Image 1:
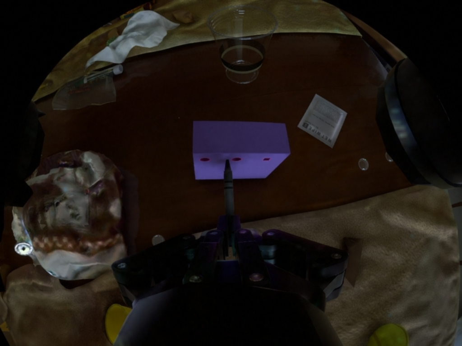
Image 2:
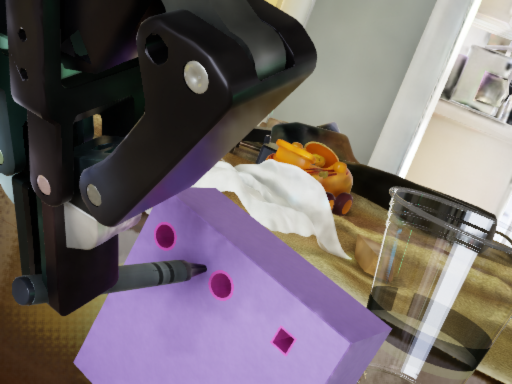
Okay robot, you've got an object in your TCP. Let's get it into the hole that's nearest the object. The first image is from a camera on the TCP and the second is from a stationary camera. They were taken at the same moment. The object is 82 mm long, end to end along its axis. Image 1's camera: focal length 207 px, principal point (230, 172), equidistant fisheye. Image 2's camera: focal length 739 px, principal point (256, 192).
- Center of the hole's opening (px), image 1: (236, 159)
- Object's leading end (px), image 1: (227, 159)
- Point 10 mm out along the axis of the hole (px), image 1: (237, 169)
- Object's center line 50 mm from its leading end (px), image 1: (229, 211)
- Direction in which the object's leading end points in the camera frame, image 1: [-0.05, -0.96, 0.27]
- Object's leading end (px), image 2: (204, 268)
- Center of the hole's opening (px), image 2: (221, 285)
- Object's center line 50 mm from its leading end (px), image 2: (103, 282)
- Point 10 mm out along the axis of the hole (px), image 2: (204, 288)
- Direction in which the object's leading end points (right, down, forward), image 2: [0.55, 0.00, 0.83]
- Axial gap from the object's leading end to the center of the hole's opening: 0.2 mm
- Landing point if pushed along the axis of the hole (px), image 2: (205, 268)
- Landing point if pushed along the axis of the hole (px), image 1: (227, 159)
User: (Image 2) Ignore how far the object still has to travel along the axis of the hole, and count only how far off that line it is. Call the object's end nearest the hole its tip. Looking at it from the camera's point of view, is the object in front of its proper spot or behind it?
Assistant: behind
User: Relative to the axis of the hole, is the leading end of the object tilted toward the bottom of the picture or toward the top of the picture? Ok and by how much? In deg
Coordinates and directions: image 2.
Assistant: Up, 1°
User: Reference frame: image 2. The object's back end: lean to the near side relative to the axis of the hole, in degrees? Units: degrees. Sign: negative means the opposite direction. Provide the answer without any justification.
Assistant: -1
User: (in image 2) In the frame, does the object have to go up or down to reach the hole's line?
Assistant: It has to go down in the frame.
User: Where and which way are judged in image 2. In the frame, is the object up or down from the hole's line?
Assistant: It's up from the line in the frame.
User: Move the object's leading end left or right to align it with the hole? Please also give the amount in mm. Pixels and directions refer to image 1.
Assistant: Right, 8.8 mm
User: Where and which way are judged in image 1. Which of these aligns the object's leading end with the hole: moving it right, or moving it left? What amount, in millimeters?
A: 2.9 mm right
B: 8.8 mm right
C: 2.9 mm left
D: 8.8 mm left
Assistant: B
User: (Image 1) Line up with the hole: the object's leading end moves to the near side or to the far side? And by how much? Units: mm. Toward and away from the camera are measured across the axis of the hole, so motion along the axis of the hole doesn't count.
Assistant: Far side, 2.6 mm
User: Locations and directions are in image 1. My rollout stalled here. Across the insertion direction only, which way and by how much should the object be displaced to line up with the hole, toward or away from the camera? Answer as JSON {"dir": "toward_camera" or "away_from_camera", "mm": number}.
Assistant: {"dir": "away_from_camera", "mm": 2.6}
